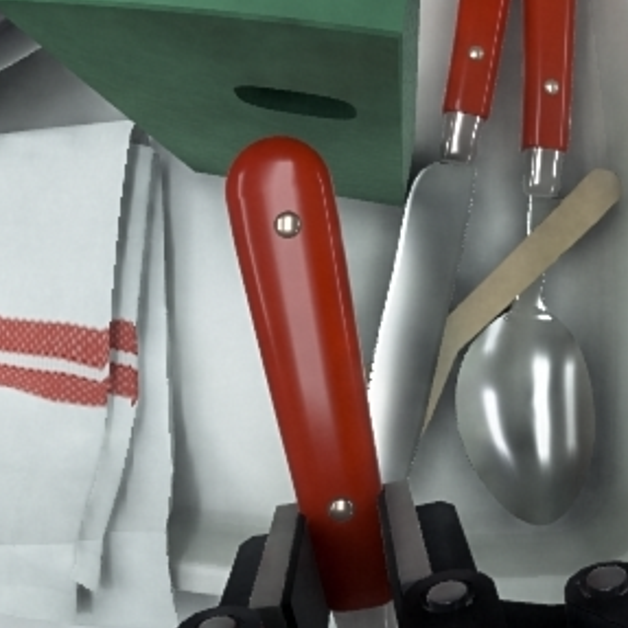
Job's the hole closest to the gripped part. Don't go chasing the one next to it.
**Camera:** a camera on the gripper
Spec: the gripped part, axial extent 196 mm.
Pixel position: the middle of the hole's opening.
(295, 103)
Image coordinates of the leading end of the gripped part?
(269, 138)
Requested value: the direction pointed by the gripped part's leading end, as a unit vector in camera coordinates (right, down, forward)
[-0.20, -0.96, 0.19]
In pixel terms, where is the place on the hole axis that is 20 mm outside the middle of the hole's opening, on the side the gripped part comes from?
(272, 210)
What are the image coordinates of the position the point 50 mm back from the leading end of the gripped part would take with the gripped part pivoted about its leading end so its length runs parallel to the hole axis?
(211, 411)
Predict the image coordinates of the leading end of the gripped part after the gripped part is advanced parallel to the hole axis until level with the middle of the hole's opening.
(277, 103)
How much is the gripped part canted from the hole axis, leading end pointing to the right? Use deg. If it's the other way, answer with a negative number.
-23
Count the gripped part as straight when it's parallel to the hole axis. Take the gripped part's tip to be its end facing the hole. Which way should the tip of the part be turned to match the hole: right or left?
Right
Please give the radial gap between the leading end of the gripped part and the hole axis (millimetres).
4.0 mm
